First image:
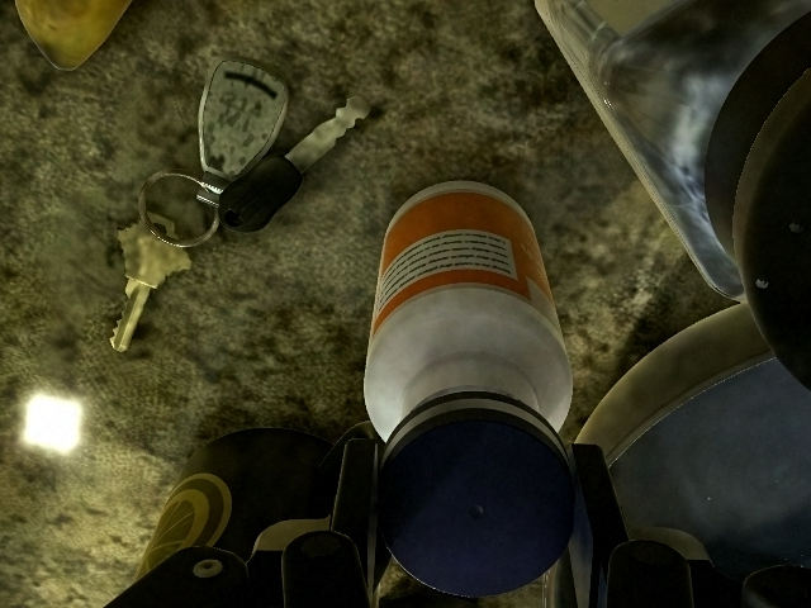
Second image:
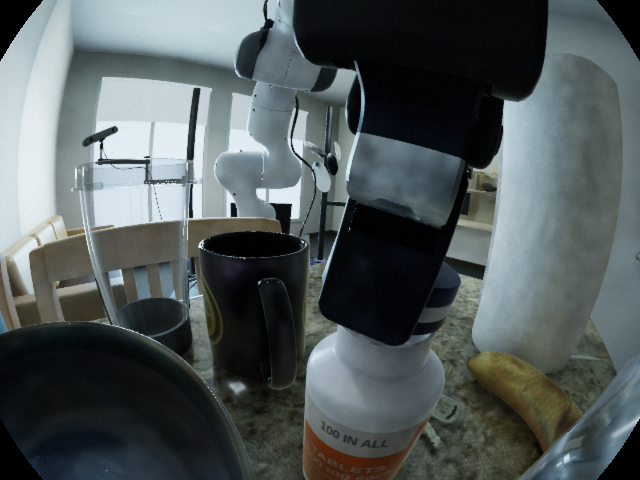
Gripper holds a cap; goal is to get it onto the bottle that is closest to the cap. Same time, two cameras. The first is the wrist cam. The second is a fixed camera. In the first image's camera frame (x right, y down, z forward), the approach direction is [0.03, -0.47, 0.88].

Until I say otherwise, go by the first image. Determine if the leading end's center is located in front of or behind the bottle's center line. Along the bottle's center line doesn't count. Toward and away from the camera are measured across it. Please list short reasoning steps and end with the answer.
The first image: leading end at (473, 478), bottle at (470, 446)
The second image: leading end at (385, 294), bottle at (388, 318)
Let g be the gap along the axis, d the offset away from the first image's camera, and s the offset to the right in the first image
s ≈ 0.2 mm
In the first image it looks 6.8 mm out along the axis: 0.61 g + 0.79 d = 6.8
In the second image it looks 7.0 mm out along the axis: 0.87 g + 0.02 d - 0.48 s = 7.0
Solving: g = 8.1 mm, d = 2.4 mm
Final answer: Behind
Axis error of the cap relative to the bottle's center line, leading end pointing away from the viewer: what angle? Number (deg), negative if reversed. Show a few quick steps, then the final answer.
If it were straight, the cap would be seen about 40° from end-on
It's seen about 28° from end-on
Its rear end leans 40 - 28 = 12° toward the viewer, so its leading end points away from the viewer
Final answer: 12
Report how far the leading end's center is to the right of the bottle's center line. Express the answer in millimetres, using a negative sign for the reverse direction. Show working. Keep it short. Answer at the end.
Leading end at (473, 478), bottle at (470, 446)
Gap along the axis ≈ 8.1 mm
Pushed straight on, it lands at (472, 454)
Its miss has a component of 1.0 px to the right
Scale that way ≈ 4.6 px/mm
Offset = 1.0 / 4.6 = 0.2 mm
Final answer: 0.2
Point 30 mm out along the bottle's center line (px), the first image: (476, 546)
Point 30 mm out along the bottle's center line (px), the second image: (403, 224)
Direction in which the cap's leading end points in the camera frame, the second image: [-0.25, 0.92, 0.30]
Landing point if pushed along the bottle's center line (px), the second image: (381, 317)
